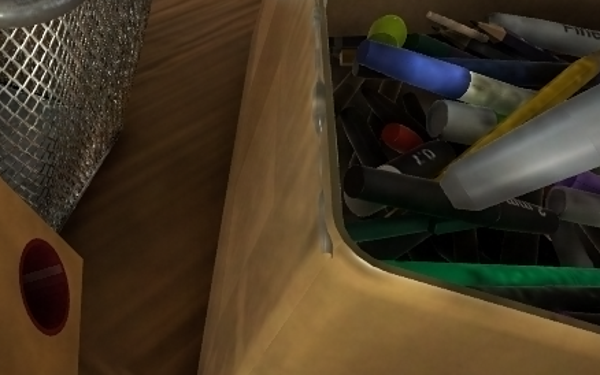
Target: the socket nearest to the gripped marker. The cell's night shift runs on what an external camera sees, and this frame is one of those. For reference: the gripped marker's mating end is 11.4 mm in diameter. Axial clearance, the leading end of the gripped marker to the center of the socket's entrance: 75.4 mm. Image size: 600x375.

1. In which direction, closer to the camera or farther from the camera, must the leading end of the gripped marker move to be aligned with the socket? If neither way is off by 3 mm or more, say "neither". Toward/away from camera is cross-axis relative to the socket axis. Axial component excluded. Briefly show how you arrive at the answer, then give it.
Leading end at [446, 195], socket at [45, 285]
Gap along the axis ≈ 75.4 mm
Pushed straight in, it lands at [62, 303]
Its miss has a component of 12.9 px farther from the camera
Scale that way ≈ 2.5 px/mm
Offset = 12.9 / 2.5 = 5.2 mm
=> closer
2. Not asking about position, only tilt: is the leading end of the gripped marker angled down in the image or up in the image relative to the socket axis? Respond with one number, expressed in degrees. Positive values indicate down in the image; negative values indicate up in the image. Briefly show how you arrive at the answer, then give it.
Leading end at [446, 195]
20 mm back along its center line: [565, 140]
If it were straight, that would be at [569, 161]
The difference has a component of 21.1 px up in the image
At about 6.4 px/mm, that's 21.1 / 6.4 = 3.3 mm
Its back end leans asin(3.3 / 20) = 9° that way, so its leading end points down in the image
=> 9
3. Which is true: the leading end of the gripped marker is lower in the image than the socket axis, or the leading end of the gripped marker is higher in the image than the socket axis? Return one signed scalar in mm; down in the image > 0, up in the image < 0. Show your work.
Leading end at [446, 195], socket at [45, 285]
Gap along the axis ≈ 75.4 mm
Pushed straight in, it lands at [62, 303]
Its miss has a component of 21.8 px down in the image
Scale that way ≈ 5.25 px/mm
Offset = 21.8 / 5.25 = 4.2 mm
=> 4.2
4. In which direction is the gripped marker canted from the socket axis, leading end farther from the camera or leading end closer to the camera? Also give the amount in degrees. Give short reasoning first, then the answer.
If it were straight, the gripped marker would be seen about 100° from end-on
It's seen about 89° from end-on
Its back end leans 100 - 89 = 11° closer to the camera, so its leading end points farther from the camera
=> 11° farther
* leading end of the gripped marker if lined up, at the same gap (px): [442, 170]
